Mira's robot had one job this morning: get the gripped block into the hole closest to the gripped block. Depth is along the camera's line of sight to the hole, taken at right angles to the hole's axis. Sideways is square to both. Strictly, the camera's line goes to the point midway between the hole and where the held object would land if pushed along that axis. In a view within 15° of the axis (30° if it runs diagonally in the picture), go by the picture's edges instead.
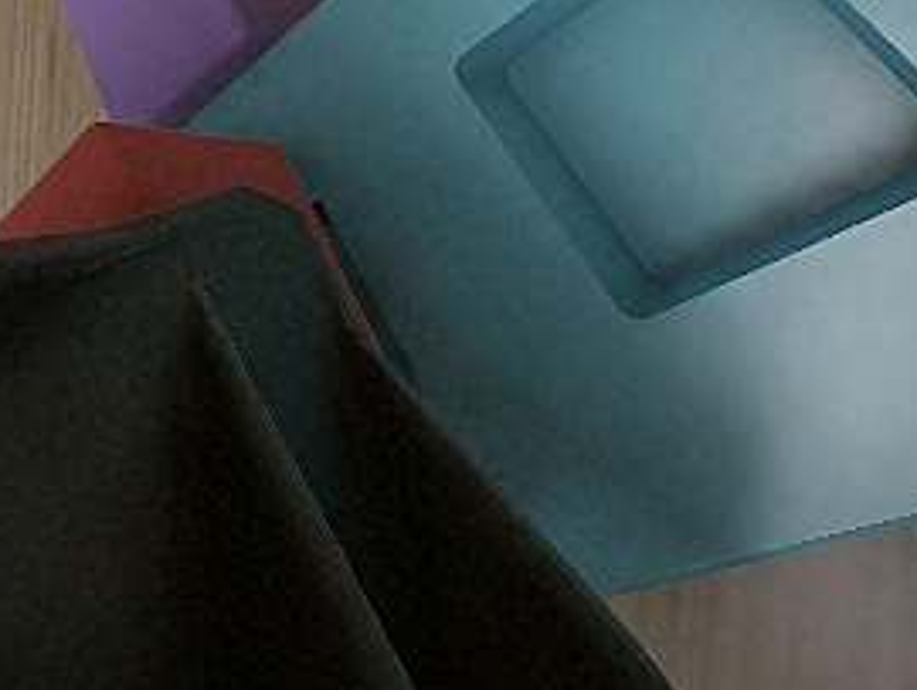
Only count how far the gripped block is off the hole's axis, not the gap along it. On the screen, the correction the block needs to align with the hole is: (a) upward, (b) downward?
(b) downward
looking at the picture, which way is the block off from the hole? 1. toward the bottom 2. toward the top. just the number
2
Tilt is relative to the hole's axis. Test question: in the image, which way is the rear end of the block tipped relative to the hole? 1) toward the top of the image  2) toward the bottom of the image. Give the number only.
1
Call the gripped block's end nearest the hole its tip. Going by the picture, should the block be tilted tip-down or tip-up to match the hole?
tip-up
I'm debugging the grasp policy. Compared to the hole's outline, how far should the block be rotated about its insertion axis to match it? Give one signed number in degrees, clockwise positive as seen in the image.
2°
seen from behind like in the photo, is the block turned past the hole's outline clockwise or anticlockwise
anticlockwise
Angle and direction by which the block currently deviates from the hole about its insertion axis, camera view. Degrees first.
2° counterclockwise
